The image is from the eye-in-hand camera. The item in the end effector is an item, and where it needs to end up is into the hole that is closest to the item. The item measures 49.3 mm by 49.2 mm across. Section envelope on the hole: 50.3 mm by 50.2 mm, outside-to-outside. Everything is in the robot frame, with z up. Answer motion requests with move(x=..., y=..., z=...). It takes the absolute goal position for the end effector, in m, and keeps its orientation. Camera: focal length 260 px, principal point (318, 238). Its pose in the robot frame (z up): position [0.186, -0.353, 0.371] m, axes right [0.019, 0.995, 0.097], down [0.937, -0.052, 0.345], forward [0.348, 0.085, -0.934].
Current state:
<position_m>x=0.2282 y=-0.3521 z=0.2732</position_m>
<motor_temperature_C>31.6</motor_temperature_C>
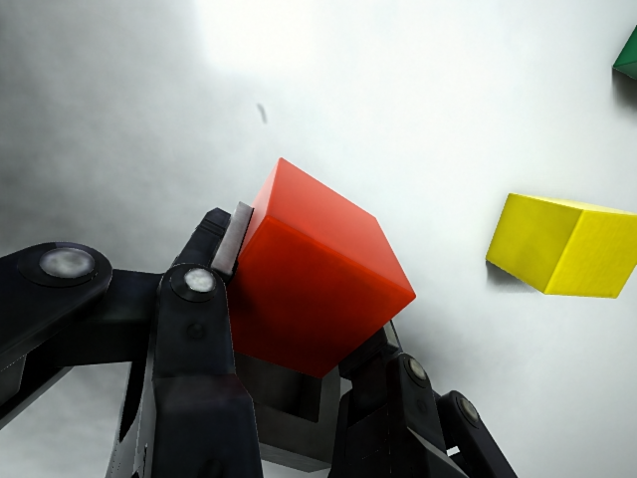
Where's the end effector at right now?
x=0.2282 y=-0.3521 z=0.2732
